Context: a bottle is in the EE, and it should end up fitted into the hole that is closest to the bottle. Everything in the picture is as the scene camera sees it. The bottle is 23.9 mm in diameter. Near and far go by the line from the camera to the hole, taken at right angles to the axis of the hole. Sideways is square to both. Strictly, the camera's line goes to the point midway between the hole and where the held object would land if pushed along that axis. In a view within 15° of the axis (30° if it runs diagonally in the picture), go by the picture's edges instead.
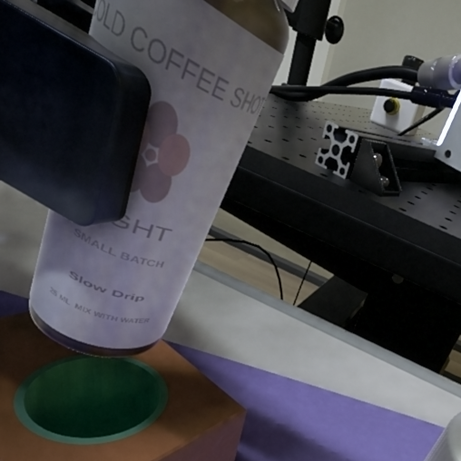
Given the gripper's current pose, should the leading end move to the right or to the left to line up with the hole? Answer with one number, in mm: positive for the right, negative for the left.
-1
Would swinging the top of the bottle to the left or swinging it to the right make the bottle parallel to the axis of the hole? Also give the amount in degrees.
13° left
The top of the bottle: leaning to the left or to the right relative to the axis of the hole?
right
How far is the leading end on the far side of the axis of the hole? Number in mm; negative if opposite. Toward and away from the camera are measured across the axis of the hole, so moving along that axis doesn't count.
0
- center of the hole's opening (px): (97, 393)
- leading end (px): (99, 321)
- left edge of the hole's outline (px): (24, 397)
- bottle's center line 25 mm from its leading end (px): (135, 214)
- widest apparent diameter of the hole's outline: 137 px
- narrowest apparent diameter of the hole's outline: 80 px
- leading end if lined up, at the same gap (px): (96, 320)
